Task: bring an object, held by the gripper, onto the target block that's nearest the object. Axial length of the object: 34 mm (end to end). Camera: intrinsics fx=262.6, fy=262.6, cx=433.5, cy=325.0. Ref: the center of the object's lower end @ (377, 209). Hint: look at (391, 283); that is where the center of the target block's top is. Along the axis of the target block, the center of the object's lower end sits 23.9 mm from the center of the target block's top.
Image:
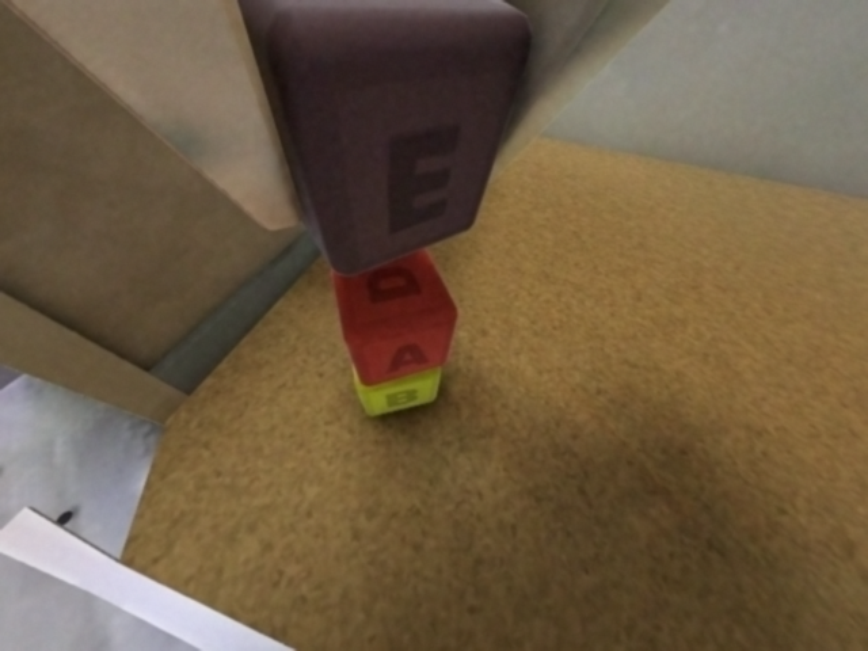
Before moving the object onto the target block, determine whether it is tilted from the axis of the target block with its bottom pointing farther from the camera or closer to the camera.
Farther

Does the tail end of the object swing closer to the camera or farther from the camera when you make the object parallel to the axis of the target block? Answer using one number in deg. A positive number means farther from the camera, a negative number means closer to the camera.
+7

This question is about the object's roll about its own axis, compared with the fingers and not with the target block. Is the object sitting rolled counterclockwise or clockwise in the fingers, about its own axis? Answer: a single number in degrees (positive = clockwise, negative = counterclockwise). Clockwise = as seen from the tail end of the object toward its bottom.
-6

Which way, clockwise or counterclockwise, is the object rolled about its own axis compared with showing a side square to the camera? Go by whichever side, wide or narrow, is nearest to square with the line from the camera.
Counterclockwise

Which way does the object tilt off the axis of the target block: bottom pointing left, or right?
Left

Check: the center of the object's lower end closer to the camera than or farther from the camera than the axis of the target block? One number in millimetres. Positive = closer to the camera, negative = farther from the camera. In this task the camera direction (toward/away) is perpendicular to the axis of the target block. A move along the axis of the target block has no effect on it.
-0.3

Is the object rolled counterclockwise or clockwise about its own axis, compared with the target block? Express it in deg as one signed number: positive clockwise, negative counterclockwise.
-15

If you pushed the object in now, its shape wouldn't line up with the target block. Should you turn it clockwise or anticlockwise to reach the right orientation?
Turn it clockwise.
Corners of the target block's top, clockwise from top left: (330, 258), (424, 243), (458, 310), (345, 337)
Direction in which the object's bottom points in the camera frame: [-0.13, 0.48, 0.86]
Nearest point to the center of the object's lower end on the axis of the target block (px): (384, 210)
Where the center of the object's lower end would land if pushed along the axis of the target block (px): (386, 282)
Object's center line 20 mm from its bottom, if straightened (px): (366, 101)
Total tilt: 8°
